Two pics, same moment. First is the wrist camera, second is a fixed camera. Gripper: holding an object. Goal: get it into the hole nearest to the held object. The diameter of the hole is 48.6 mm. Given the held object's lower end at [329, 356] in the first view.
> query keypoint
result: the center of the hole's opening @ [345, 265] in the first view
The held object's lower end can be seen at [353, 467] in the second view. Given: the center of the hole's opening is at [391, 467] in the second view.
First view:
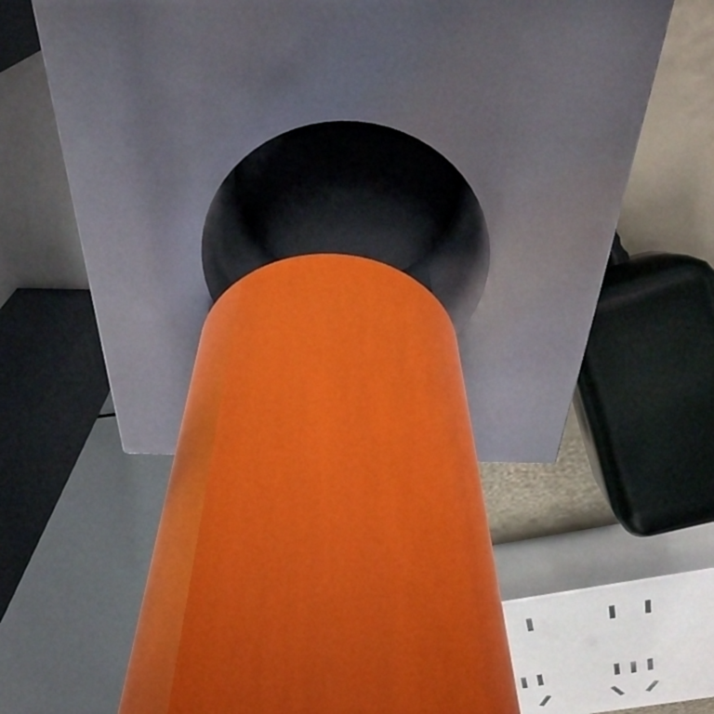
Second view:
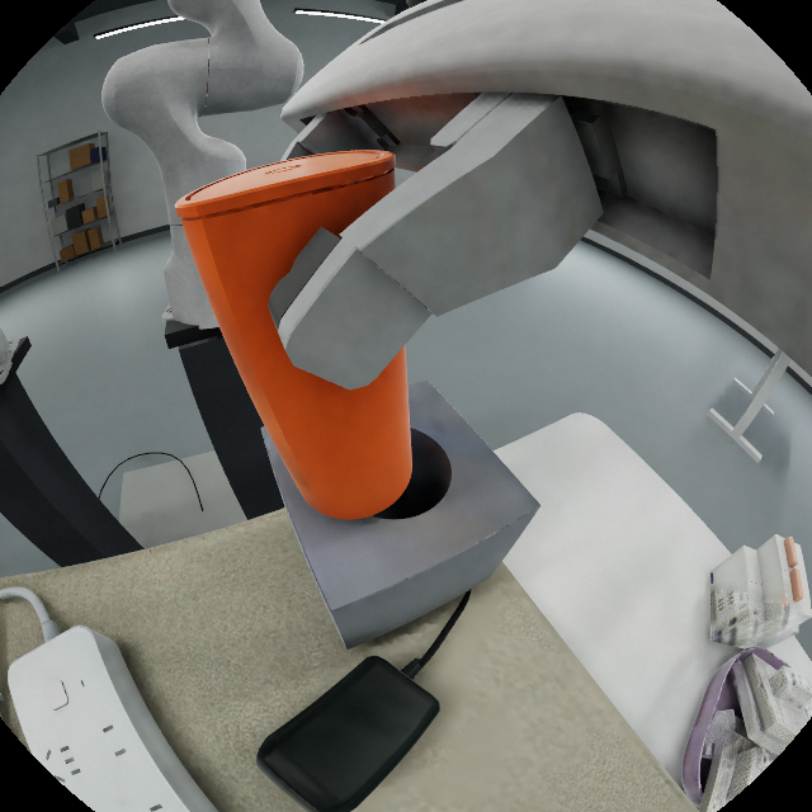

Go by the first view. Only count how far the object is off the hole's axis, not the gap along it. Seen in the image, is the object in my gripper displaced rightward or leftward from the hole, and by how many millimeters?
Leftward, 2.3 mm

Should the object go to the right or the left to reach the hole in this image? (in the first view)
The right

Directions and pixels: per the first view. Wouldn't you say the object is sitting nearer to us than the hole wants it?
No

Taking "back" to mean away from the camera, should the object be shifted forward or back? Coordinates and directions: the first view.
forward

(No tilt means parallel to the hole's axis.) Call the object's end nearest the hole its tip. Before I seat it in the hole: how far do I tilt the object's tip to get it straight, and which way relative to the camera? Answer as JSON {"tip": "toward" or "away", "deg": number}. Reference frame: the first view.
{"tip": "away", "deg": 9}

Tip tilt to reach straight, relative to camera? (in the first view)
9° away from the camera.

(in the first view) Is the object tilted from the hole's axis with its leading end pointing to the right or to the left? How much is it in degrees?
1° left

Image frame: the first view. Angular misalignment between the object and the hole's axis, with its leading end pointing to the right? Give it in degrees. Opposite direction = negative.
-1

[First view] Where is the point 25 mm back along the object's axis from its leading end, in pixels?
[327, 468]

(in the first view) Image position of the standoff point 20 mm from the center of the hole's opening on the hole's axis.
[344, 325]

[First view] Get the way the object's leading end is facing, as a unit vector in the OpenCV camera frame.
[-0.01, -0.69, 0.73]

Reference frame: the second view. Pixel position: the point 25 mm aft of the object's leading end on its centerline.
[341, 425]

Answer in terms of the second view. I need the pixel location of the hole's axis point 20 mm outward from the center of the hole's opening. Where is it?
[394, 433]

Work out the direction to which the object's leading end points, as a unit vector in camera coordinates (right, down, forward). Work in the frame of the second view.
[0.05, 0.69, 0.73]

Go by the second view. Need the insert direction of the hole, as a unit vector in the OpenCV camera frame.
[-0.09, 0.75, 0.66]

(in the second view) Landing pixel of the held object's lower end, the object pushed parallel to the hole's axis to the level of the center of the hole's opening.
[353, 475]

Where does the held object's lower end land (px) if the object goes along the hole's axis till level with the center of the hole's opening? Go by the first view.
[330, 341]
